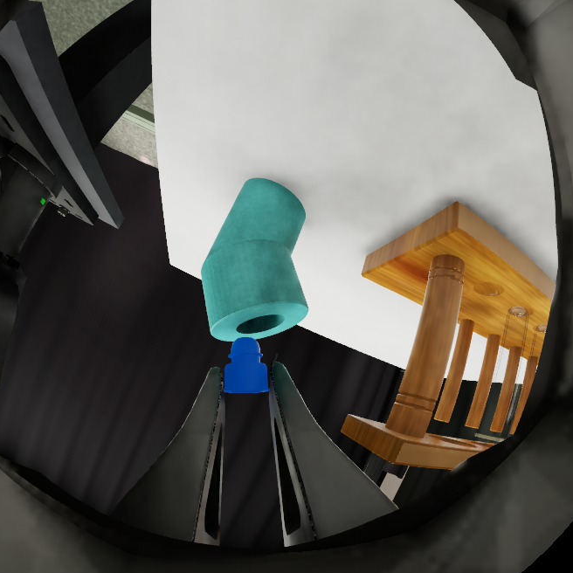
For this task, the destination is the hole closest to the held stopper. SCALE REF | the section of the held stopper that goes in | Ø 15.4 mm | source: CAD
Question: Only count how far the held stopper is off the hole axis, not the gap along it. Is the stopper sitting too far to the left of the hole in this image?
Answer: Yes

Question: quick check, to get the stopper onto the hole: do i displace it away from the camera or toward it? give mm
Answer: away from the camera, 3 mm

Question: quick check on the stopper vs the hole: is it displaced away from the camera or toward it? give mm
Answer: toward the camera, 3 mm

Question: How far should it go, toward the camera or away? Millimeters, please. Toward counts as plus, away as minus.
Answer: -3 mm

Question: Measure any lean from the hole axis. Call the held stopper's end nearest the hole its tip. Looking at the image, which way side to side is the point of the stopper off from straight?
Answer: Right
